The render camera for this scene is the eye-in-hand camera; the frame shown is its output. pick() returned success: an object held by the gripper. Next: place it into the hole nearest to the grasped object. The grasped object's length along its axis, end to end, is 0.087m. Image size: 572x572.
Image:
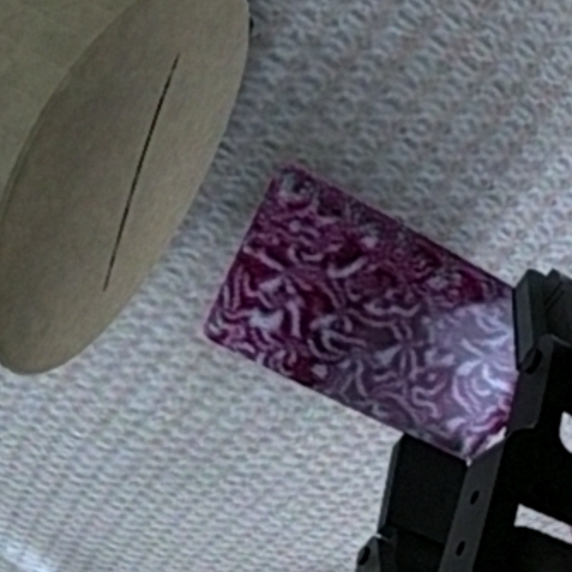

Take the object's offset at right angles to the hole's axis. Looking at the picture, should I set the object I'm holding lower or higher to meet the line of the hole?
higher

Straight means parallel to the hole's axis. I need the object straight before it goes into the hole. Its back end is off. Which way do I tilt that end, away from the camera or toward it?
Toward the camera.

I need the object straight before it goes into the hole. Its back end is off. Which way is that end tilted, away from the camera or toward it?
Away from the camera.

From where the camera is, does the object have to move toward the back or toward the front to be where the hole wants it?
front
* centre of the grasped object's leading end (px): (236, 253)
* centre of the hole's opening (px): (135, 181)
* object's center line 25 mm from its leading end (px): (323, 300)
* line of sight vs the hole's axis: 68°
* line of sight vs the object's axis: 85°
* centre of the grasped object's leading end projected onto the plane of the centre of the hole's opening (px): (170, 216)
